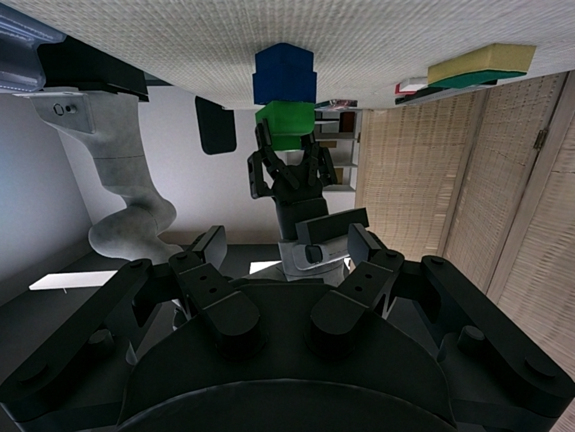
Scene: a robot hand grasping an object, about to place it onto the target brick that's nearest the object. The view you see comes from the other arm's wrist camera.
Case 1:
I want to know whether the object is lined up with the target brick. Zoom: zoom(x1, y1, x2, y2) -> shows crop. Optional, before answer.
zoom(200, 50, 330, 180)
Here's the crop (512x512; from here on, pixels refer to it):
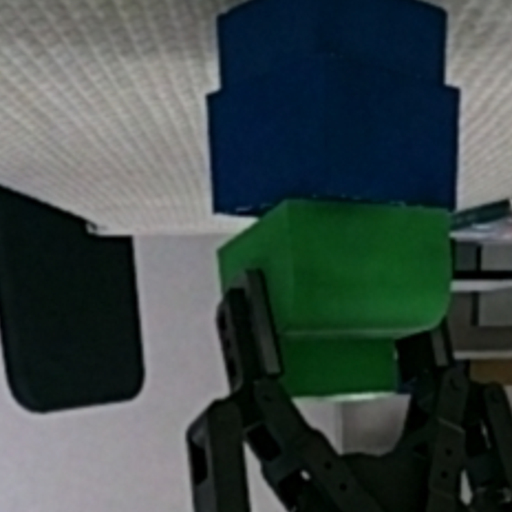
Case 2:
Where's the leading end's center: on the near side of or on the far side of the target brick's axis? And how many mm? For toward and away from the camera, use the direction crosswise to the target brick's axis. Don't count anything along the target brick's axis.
Can't tell exactly from this view: somewhere between 12 mm to the near side and 14 mm to the far side. A closer look or another angle would help.
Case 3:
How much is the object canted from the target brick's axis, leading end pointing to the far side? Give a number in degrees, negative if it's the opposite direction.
8
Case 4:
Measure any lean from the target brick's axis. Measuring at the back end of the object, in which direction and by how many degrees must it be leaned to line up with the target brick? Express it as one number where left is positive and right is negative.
+5°
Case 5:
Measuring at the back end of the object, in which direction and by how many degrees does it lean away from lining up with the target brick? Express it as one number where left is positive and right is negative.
-5°
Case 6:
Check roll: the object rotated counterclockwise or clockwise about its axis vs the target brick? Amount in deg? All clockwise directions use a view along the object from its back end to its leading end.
13° counterclockwise
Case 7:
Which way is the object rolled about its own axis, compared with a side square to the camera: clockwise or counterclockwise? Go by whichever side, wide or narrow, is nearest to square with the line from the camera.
Clockwise
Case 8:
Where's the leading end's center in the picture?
[327, 230]
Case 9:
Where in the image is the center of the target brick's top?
[333, 212]
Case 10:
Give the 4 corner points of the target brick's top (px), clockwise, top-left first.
[211, 214], [326, 194], [457, 210], [339, 226]
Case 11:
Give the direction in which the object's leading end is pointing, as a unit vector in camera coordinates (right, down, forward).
[-0.09, -0.97, -0.23]
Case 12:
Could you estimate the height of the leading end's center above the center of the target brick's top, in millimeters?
6
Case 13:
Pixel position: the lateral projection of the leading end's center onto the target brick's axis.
[333, 230]
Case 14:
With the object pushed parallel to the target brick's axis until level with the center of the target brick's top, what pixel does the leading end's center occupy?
[327, 212]
